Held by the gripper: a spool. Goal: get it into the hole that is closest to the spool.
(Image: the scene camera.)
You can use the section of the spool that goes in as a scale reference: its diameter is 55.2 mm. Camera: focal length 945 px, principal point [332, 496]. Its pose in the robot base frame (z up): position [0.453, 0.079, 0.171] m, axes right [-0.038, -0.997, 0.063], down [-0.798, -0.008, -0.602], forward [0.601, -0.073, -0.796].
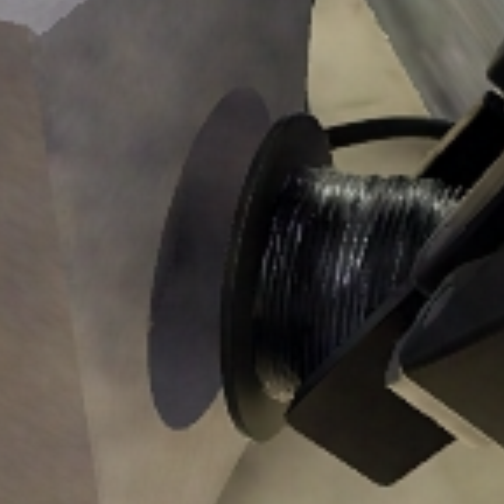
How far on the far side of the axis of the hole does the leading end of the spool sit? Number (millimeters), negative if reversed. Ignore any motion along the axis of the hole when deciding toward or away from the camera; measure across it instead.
0.4
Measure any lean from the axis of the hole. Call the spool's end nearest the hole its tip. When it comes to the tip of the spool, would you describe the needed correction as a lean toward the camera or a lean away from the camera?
Toward
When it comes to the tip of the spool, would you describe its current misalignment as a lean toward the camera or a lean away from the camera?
Away
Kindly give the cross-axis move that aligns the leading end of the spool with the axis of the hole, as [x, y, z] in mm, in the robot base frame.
[-0.2, 0.1, 0.4]
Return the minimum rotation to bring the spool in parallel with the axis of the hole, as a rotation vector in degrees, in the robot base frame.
[6, -2, 0]
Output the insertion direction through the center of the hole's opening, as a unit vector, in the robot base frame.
[0.33, 0.94, 0.00]
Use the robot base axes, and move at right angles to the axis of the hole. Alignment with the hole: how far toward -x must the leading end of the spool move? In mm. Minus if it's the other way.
0.2
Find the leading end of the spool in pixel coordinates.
[280, 283]
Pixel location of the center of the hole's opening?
[218, 266]
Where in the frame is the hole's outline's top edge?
[257, 90]
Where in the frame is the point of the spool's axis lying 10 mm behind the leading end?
[336, 291]
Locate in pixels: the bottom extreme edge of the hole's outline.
[183, 430]
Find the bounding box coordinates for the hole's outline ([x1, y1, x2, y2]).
[148, 86, 274, 429]
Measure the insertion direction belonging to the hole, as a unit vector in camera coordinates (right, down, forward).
[-0.95, -0.27, 0.13]
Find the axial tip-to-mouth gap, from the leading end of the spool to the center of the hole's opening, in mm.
11.1
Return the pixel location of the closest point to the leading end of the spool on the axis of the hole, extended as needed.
[279, 281]
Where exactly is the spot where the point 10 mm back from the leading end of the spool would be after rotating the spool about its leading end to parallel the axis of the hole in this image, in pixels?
[335, 297]
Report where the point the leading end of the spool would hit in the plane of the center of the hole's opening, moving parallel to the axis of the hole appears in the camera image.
[219, 267]
